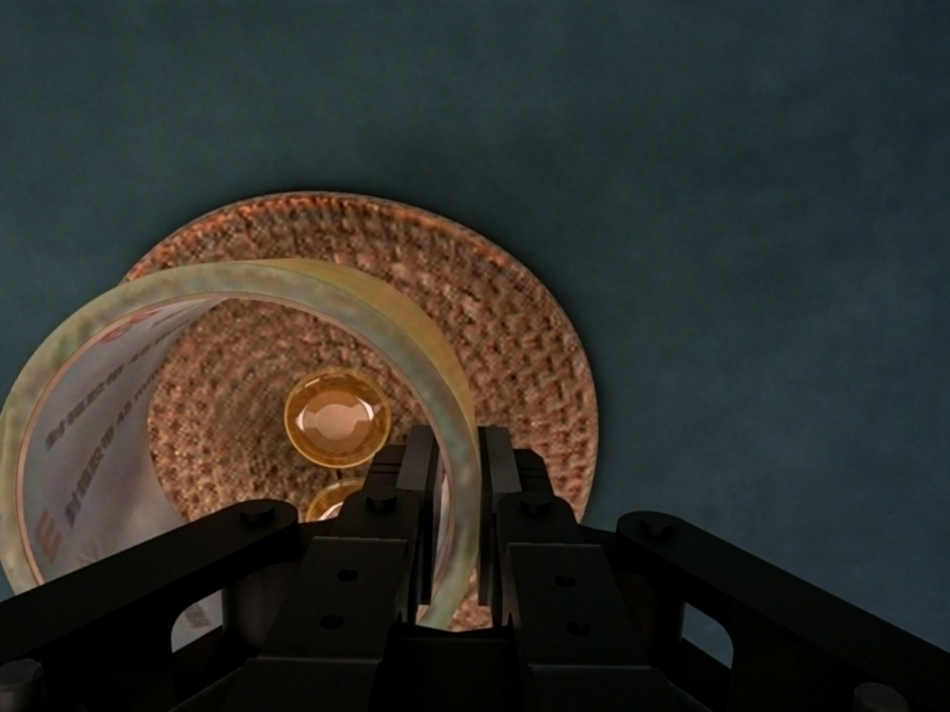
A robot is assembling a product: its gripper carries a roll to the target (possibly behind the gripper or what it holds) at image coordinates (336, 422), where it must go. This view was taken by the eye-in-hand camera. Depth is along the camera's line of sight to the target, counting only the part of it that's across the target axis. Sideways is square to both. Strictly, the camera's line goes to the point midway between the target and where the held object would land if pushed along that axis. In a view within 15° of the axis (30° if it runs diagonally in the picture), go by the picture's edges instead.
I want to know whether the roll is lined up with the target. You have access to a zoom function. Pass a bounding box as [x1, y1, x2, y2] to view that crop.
[20, 90, 550, 620]
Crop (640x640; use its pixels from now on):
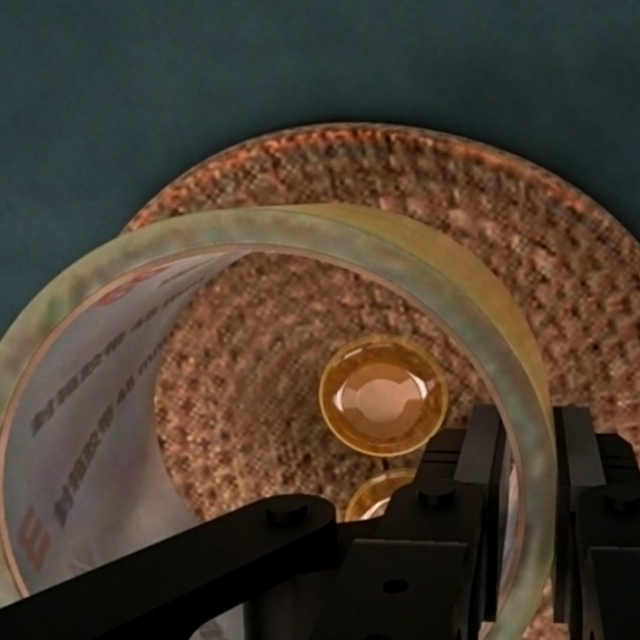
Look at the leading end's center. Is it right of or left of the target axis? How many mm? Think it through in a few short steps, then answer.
Leading end at [339, 416], target at [381, 401]
Gap along the axis ≈ 19.0 mm
Pushed straight on, it lands at [354, 387]
Its miss has a component of 30.4 px left
Scale that way ≈ 4.33 px/mm
Offset = 30.4 / 4.33 = 7.0 mm
=> 7.0 mm left
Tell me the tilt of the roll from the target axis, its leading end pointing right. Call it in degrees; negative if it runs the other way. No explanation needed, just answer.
4
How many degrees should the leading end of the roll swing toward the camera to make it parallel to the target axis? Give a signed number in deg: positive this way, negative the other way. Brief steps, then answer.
If it were straight, the roll would be seen about 23° from end-on
It's seen about 19° from end-on
Its back end leans 23 - 19 = 4° toward the camera, so its leading end points away from the camera
=> 4
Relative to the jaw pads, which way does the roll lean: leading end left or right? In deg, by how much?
1° left
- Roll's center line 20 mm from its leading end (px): [315, 443]
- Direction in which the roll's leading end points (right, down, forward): [-0.02, -0.15, 0.99]
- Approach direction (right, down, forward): [-0.04, -0.25, 0.97]
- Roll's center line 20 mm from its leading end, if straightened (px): [318, 453]
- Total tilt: 6°
